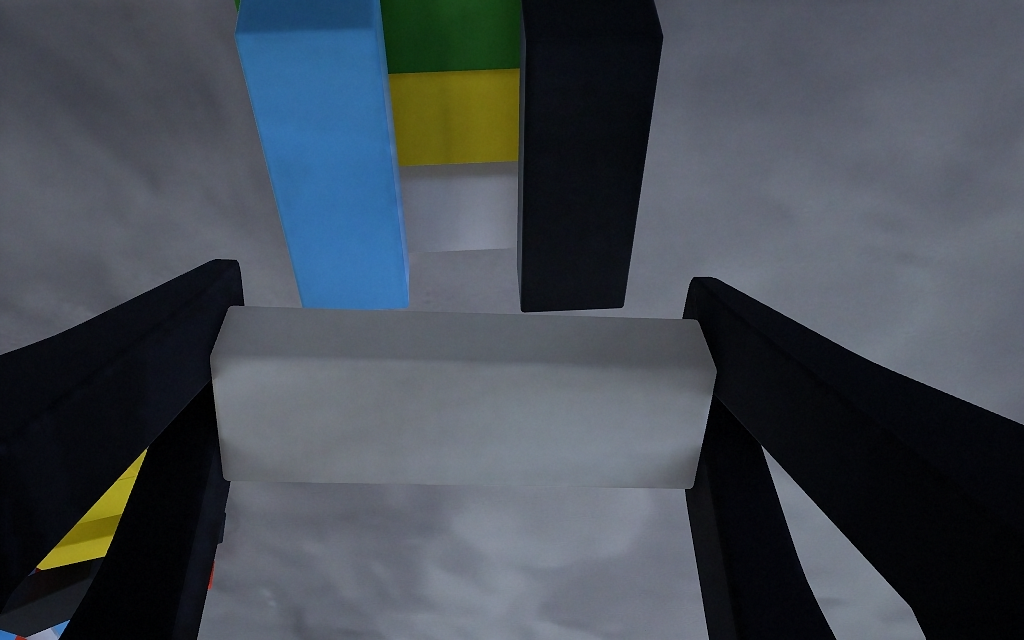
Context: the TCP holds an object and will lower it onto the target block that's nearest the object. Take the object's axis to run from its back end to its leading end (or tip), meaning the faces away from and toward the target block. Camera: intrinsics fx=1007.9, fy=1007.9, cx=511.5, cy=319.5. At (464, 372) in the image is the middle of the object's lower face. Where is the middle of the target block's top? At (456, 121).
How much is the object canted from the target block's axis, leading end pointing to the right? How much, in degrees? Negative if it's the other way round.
1
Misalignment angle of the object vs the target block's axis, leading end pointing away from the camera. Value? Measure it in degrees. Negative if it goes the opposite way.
20
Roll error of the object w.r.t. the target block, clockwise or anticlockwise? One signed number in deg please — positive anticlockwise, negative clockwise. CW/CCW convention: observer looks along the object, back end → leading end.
-4
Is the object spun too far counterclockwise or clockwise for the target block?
Clockwise
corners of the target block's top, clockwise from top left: (387, 74), (520, 70), (518, 164), (397, 168)
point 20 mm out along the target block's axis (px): (460, 226)
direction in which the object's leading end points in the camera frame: [-0.05, -0.53, 0.85]
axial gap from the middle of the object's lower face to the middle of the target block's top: 42.3 mm
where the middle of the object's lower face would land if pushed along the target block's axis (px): (454, 123)
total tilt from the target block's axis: 20°
